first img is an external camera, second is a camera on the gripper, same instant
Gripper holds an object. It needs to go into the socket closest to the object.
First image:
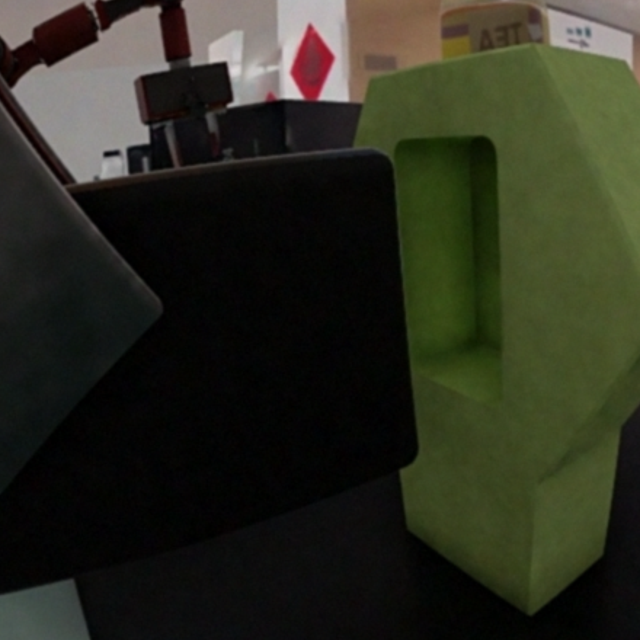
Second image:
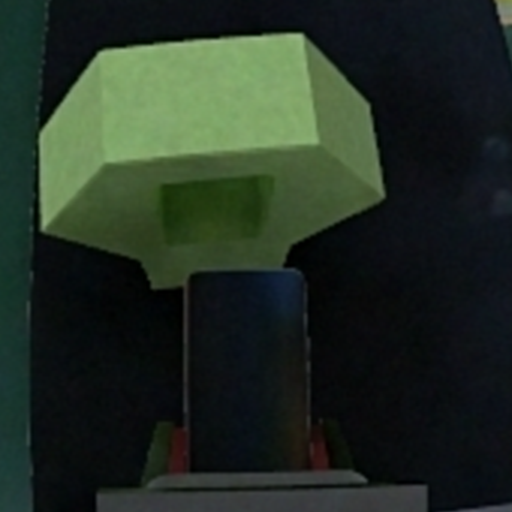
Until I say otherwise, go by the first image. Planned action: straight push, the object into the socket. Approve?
No. Swing the object's back end 4.9 degrees toward the viewer, pivoting on its leading end. Shift the object 1.8 mm toward the top of the picture and 4.6 mm away from the viewer. Then guide it straight in.
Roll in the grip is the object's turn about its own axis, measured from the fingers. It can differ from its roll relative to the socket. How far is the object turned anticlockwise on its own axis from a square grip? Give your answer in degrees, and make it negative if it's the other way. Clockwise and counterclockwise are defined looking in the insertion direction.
-0.3
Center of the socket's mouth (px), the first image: (445, 270)
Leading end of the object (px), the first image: (370, 301)
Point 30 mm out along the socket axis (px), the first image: (279, 311)
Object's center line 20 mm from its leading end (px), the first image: (233, 334)
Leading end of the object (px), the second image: (243, 289)
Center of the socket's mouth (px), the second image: (214, 214)
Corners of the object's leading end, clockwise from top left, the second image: (185, 267), (304, 265), (289, 306), (196, 308)
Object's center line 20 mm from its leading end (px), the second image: (245, 379)
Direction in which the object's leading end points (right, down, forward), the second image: [-0.02, -0.99, 0.12]
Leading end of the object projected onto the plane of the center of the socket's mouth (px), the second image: (235, 212)
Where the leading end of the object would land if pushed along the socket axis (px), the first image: (465, 276)
